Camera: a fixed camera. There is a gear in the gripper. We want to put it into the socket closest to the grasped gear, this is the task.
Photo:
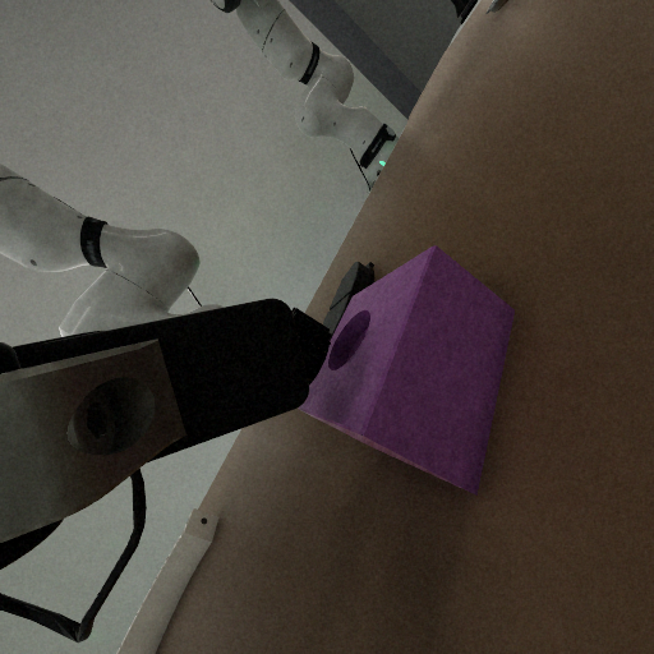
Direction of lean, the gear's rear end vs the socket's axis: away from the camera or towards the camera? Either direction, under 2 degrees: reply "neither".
Towards
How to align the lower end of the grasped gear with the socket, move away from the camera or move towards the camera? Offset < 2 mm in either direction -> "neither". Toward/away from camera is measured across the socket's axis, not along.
Away
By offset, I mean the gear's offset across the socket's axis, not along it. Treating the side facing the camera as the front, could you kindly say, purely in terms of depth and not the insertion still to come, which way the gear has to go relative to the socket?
Toward the back
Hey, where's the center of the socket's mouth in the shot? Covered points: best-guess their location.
[348, 339]
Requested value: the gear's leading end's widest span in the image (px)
81 px
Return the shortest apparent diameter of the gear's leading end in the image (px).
27 px
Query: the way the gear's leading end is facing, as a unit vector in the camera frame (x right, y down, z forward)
[0.80, 0.51, 0.32]
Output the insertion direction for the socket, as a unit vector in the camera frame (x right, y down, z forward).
[0.82, 0.52, 0.24]
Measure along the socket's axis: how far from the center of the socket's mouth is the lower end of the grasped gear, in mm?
10.2 mm
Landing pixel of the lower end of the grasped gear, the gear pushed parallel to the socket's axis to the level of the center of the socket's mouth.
[342, 382]
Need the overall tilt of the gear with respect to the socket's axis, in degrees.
5 degrees
